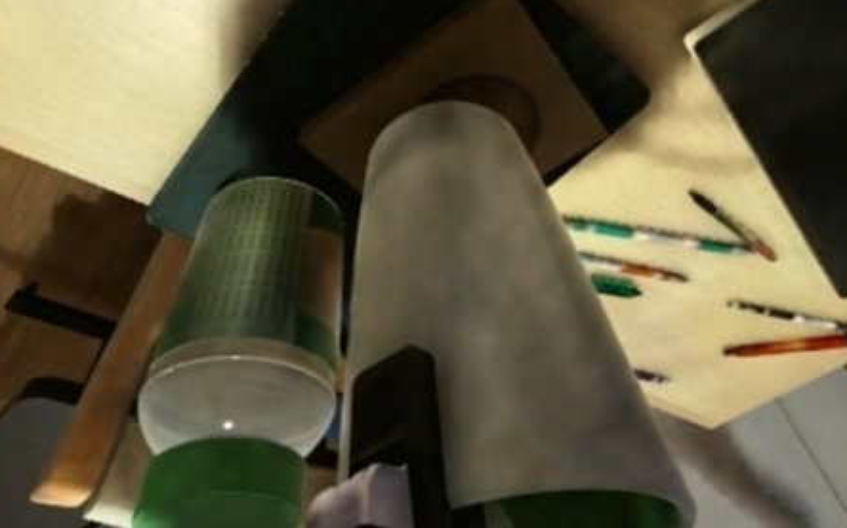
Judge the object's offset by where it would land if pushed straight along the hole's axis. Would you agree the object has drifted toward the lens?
Yes
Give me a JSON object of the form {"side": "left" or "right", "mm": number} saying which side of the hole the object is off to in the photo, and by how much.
{"side": "left", "mm": 17.3}
